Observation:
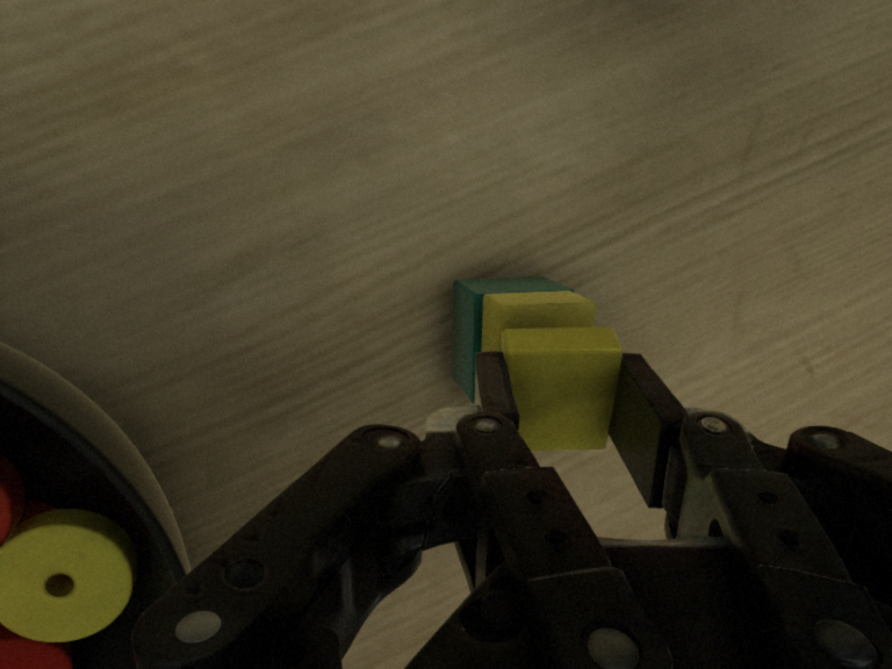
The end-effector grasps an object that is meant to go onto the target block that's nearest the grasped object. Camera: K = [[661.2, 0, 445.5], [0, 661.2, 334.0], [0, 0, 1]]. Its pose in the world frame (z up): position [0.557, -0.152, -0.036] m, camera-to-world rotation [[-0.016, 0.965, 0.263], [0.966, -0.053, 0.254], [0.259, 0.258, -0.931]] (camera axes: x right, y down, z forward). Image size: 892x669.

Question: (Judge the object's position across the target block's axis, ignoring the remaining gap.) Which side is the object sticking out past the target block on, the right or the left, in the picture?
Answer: left
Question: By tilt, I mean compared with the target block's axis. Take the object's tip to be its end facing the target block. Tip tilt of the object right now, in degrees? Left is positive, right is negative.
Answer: -12.8°
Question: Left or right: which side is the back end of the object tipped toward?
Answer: Left
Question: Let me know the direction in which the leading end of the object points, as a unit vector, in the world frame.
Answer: [-0.31, 0.22, -0.93]
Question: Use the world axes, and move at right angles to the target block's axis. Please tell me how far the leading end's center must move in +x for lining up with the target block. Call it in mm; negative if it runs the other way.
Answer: -1.7
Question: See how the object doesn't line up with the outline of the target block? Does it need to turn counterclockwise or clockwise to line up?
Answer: clockwise
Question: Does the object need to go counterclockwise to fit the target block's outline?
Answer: No
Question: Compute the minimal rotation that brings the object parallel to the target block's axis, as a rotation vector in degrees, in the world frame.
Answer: [-13, -18, 0]
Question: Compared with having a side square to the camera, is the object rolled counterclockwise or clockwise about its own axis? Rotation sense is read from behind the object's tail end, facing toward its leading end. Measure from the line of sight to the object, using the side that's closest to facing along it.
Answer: clockwise
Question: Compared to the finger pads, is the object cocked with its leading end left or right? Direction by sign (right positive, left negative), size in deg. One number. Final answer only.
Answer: -0.1
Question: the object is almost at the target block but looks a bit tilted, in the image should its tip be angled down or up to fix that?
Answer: its tip should be angled down.
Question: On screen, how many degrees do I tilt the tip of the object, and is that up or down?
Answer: 17.6°, down
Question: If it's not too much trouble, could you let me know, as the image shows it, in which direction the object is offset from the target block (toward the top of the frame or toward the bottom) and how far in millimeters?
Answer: Toward the bottom of the frame, 1.6 mm
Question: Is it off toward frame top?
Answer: No
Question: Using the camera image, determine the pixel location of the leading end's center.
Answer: (552, 377)
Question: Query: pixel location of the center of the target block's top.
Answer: (547, 361)
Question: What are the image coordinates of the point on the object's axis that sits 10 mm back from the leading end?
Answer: (558, 401)
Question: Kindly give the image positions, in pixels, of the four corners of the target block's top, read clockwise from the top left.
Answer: (501, 305), (598, 301), (589, 411), (497, 420)
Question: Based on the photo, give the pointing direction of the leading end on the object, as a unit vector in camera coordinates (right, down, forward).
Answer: [-0.03, -0.55, 0.84]
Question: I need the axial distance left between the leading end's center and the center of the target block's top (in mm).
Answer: 9.0 mm
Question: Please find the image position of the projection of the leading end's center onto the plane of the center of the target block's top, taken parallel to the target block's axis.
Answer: (538, 367)
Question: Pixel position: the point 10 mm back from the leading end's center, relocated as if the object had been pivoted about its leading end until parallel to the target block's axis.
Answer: (568, 390)
